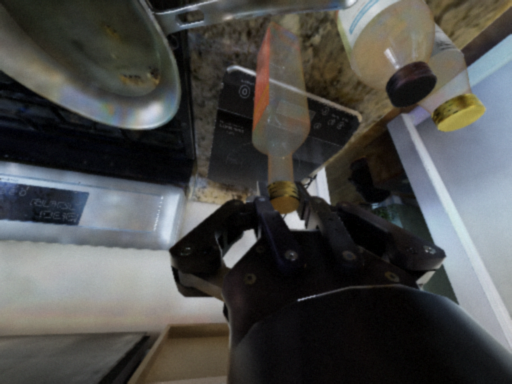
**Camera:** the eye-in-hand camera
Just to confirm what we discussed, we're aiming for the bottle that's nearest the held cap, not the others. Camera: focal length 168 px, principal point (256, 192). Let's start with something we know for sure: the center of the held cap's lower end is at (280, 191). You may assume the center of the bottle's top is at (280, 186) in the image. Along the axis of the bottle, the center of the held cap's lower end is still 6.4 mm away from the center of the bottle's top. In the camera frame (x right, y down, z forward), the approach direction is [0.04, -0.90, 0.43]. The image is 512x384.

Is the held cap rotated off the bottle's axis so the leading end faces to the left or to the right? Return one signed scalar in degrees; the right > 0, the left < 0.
-6
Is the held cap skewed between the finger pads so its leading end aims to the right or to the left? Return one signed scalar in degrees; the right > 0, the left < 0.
0
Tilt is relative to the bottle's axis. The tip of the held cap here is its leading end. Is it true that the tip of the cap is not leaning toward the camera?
Yes
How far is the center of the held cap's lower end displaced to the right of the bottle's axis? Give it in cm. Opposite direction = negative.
-0.03
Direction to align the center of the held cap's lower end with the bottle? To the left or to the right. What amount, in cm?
0.03 cm right
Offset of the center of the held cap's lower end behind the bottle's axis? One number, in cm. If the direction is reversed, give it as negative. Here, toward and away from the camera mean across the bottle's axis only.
-0.18
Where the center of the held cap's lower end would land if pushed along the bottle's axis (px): (280, 185)
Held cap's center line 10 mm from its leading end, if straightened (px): (280, 201)
